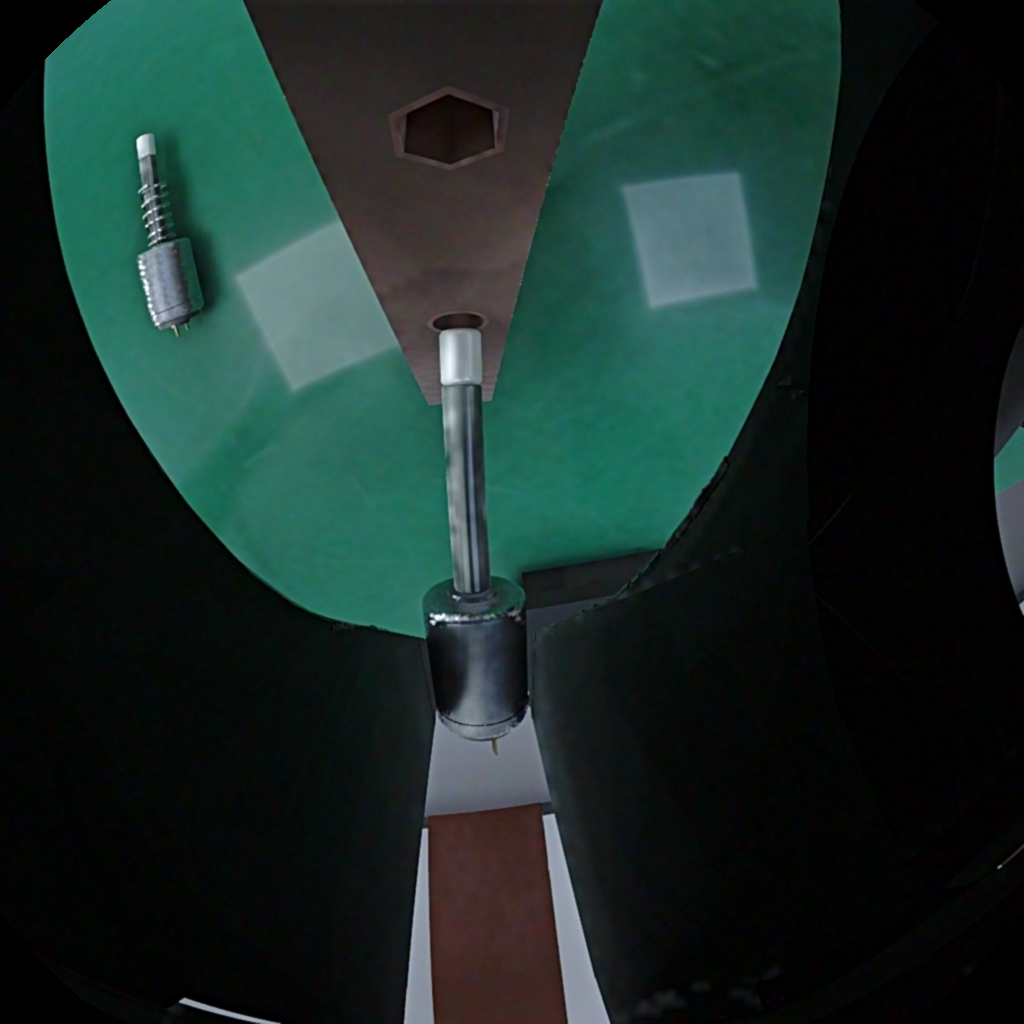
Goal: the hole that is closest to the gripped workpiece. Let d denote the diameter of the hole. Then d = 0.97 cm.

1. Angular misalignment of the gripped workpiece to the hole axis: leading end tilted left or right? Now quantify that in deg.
Right, 1°

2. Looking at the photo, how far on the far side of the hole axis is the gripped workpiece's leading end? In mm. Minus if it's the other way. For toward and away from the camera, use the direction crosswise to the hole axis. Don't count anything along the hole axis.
-3.1

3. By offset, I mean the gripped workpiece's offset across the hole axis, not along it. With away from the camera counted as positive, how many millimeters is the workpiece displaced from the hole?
-3.1 mm

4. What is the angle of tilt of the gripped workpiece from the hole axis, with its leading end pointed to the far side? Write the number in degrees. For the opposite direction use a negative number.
-11

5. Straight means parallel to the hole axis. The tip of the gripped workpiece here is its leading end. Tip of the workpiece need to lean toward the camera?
No

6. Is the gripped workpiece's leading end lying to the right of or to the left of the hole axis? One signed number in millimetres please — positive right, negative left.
+0.2
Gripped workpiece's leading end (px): (459, 330)
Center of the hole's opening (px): (458, 322)
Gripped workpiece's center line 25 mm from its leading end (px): (465, 466)
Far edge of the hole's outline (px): (458, 331)
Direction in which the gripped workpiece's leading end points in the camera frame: [-0.03, -0.97, -0.25]
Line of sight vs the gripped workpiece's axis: 81°
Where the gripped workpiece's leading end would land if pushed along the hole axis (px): (459, 316)
